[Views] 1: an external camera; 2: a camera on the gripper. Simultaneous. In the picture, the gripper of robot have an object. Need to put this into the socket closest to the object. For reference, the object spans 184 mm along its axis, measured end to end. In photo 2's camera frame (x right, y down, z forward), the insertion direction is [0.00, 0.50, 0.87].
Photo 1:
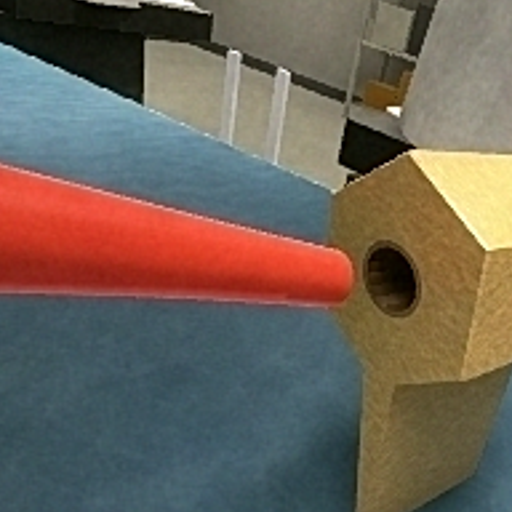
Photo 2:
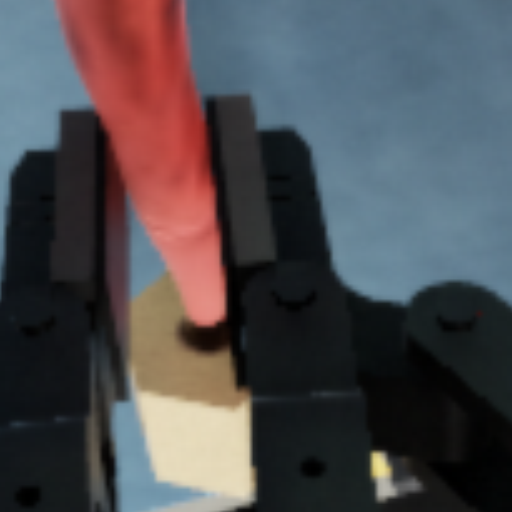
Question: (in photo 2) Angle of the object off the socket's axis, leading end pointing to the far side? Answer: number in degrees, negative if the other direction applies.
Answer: 16
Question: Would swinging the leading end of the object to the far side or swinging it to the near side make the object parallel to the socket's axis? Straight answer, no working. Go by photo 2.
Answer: Near side
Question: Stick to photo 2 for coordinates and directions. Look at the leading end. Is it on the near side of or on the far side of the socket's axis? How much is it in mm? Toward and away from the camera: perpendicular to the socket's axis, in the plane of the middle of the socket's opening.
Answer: 1.8 mm to the near side
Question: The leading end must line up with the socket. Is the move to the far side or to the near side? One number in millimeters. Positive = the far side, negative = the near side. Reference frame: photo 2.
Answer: 1.8
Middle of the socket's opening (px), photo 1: (390, 279)
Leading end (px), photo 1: (332, 278)
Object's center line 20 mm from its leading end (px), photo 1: (202, 258)
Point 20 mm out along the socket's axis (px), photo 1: (278, 298)
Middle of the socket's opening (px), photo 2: (209, 330)
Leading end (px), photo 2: (206, 305)
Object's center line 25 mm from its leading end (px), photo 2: (198, 260)
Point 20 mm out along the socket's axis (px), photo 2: (202, 272)
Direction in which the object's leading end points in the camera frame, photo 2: [-0.02, 0.25, 0.97]
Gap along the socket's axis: 11.7 mm
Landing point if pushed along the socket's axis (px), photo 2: (210, 338)
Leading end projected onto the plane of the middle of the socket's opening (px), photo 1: (393, 269)
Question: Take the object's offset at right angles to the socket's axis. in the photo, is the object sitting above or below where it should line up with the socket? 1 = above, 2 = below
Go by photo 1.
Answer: 1
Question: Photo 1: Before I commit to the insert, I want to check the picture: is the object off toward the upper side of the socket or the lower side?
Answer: It's off toward the upper side in the picture.
